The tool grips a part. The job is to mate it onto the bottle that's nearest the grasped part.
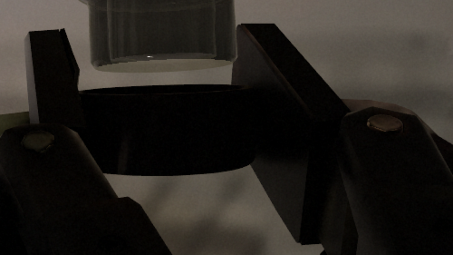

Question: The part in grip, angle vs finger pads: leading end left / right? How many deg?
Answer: 0.2° left
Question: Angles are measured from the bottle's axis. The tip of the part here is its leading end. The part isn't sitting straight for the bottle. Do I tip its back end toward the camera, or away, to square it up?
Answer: Toward
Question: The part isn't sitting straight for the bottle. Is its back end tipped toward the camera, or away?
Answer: Away
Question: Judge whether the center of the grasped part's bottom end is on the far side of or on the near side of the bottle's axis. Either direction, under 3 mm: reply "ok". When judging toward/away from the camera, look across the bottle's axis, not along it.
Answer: ok
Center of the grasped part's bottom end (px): [162, 89]
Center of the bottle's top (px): [162, 67]
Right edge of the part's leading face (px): [253, 86]
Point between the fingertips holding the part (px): [149, 75]
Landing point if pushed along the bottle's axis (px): [162, 67]
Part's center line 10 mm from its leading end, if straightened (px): [164, 148]
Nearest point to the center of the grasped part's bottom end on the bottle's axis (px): [163, 88]
